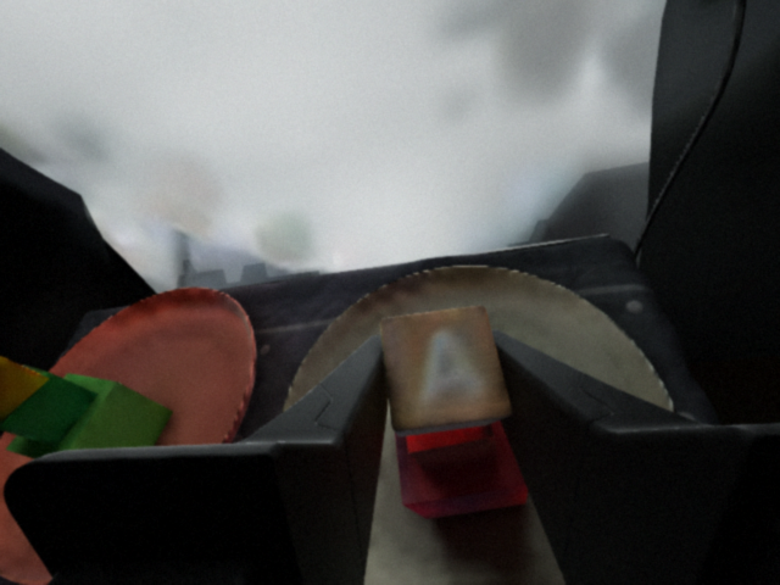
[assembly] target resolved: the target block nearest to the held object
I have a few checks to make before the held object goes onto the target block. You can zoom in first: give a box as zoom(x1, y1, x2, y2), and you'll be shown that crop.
zoom(310, 270, 540, 500)
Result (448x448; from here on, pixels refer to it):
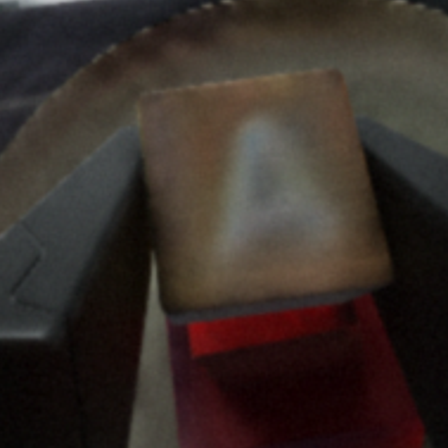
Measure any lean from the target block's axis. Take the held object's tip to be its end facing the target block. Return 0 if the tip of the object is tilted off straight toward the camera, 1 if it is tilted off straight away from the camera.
1
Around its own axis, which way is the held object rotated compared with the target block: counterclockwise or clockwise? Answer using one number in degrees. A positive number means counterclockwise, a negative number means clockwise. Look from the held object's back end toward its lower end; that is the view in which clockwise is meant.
-1
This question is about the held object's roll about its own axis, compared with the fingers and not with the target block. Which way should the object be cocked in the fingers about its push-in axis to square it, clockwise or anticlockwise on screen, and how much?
clockwise, 5°
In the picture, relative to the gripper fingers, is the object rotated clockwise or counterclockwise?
It's rotated counterclockwise.
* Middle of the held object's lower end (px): (244, 221)
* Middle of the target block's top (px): (257, 258)
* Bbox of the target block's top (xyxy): [171, 169, 361, 358]
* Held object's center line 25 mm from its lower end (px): (255, 188)
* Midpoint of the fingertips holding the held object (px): (230, 153)
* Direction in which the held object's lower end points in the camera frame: [0.06, 0.42, 0.91]
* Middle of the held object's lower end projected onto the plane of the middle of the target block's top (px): (258, 258)
